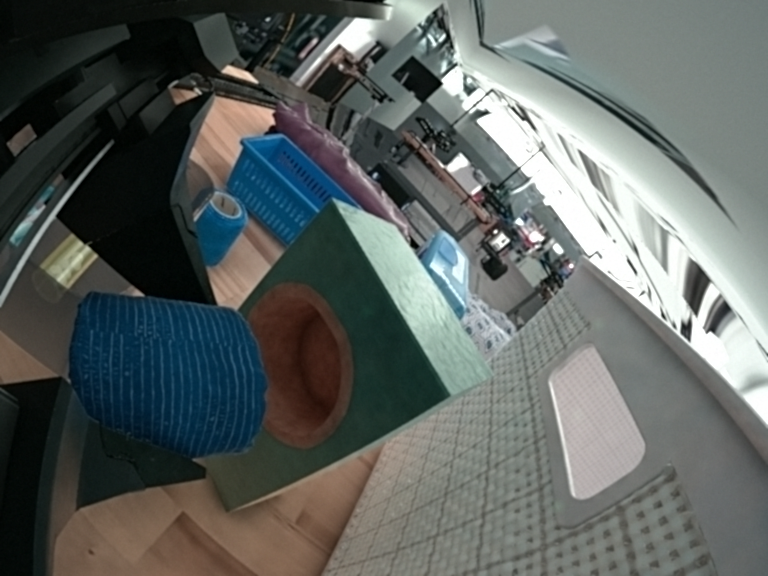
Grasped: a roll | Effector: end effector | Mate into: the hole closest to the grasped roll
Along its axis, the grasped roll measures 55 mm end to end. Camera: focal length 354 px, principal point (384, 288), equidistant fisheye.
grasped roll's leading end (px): (239, 382)
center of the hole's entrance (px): (286, 365)
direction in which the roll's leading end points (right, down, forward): [0.71, 0.14, 0.69]
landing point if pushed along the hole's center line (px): (291, 377)
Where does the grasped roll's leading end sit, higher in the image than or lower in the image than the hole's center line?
lower
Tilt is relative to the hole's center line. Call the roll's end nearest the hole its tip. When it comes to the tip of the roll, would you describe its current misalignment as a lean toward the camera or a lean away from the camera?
Toward
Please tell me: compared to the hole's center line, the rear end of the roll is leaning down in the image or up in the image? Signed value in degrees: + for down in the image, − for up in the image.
-5
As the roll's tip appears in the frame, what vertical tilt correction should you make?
Tip tilted up
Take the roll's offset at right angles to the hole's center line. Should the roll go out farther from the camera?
Yes
